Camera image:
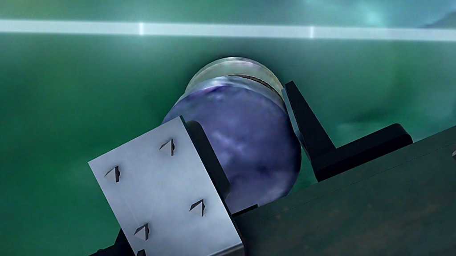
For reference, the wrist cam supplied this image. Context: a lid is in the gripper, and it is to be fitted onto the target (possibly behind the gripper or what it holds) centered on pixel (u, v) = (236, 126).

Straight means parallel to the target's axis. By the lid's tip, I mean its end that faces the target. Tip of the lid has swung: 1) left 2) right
2
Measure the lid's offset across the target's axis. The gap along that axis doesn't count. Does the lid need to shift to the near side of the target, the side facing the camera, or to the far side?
far
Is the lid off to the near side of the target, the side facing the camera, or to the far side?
near
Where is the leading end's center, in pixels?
[230, 141]
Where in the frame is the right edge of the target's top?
[292, 120]
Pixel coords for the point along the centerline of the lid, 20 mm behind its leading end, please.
[226, 159]
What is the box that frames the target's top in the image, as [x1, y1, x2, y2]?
[181, 71, 292, 175]
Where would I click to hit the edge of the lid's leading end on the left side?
[166, 145]
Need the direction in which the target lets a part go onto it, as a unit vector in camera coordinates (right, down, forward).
[-0.02, -0.36, 0.93]
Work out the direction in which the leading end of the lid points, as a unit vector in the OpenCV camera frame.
[0.08, -0.34, 0.94]
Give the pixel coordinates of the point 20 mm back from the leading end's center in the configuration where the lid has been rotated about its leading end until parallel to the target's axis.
[231, 160]
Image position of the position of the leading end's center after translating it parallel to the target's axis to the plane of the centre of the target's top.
[229, 124]
